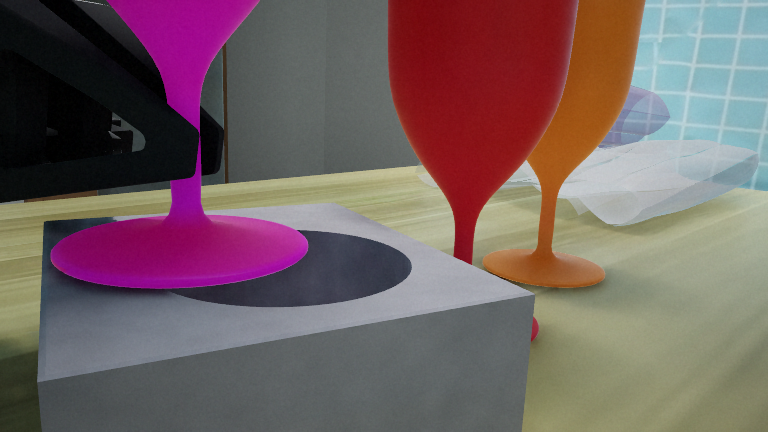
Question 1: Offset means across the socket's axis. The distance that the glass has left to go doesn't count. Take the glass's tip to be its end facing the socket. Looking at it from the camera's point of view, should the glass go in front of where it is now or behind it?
front
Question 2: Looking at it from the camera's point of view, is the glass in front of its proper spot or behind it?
behind
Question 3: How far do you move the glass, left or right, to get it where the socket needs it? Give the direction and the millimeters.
29 mm right
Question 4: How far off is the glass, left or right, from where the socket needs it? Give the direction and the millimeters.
29 mm left
